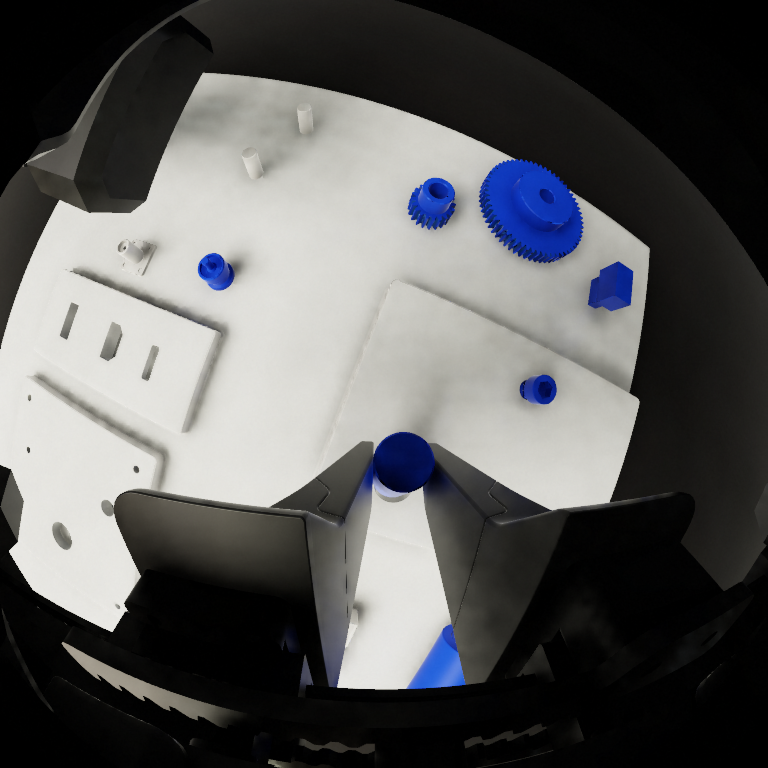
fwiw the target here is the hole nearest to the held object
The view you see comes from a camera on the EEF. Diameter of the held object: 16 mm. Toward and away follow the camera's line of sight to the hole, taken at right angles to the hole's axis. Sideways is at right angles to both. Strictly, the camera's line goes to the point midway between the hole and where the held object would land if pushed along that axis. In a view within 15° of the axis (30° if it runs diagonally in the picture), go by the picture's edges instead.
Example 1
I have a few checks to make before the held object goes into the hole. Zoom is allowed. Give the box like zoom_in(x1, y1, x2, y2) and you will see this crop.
zoom_in(290, 390, 500, 600)
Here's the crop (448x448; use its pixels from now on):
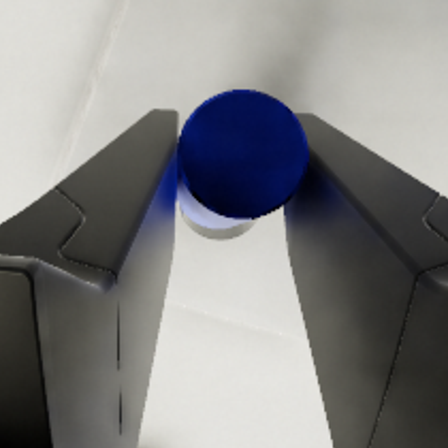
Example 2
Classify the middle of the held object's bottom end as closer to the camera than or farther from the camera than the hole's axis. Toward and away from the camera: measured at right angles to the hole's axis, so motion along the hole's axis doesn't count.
closer
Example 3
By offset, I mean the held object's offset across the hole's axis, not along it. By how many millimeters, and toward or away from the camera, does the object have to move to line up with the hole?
4.7 mm away from the camera.
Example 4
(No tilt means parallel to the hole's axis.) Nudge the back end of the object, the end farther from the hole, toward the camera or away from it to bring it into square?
Away from it
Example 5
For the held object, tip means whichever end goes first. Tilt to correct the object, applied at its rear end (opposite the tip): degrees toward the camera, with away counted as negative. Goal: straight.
-18°
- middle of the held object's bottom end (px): [218, 186]
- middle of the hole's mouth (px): [222, 199]
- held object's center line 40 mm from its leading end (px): [237, 161]
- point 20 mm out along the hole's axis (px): [239, 227]
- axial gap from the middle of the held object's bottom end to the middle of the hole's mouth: 6.9 mm
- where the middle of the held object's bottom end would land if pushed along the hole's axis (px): [213, 177]
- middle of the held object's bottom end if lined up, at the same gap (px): [228, 208]
